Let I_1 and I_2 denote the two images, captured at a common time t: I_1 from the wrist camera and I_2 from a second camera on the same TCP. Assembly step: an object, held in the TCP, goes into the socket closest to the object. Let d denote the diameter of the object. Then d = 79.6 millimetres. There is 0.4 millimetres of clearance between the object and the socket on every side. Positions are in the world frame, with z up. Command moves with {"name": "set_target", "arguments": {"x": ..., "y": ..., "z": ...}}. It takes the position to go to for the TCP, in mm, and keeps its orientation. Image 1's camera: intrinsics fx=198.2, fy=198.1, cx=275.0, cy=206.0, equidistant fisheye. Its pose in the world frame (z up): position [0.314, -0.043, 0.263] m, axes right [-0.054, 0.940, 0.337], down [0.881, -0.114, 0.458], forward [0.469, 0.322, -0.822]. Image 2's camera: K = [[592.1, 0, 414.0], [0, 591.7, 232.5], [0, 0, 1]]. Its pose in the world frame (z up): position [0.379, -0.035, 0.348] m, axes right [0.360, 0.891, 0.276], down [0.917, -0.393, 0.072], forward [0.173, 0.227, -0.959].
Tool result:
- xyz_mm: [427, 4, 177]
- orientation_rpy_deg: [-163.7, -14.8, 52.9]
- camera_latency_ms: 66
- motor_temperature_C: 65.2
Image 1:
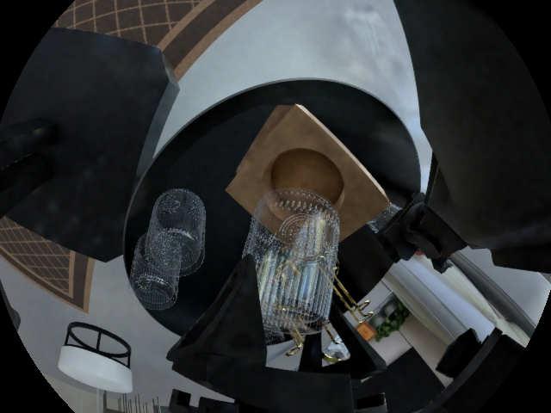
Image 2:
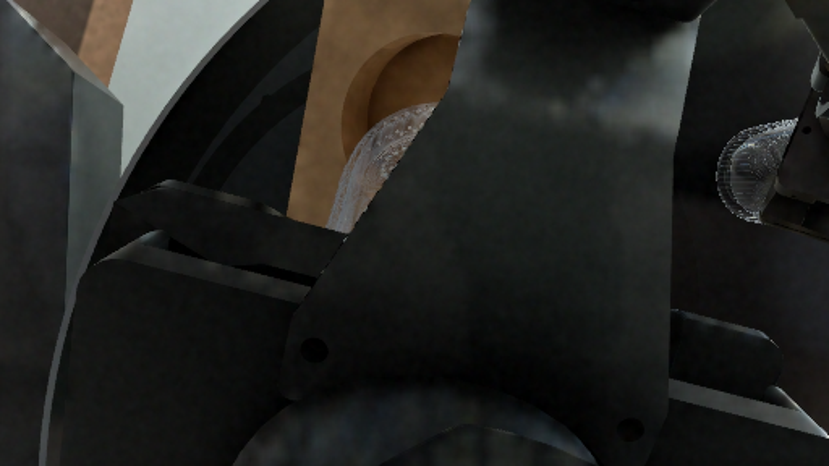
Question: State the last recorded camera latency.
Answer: 66 ms
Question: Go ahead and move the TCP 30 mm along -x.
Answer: {"name": "set_target", "arguments": {"x": 397, "y": 4, "z": 177}}
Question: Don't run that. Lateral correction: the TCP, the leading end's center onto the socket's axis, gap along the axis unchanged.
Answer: {"name": "set_target", "arguments": {"x": 403, "y": 3, "z": 177}}
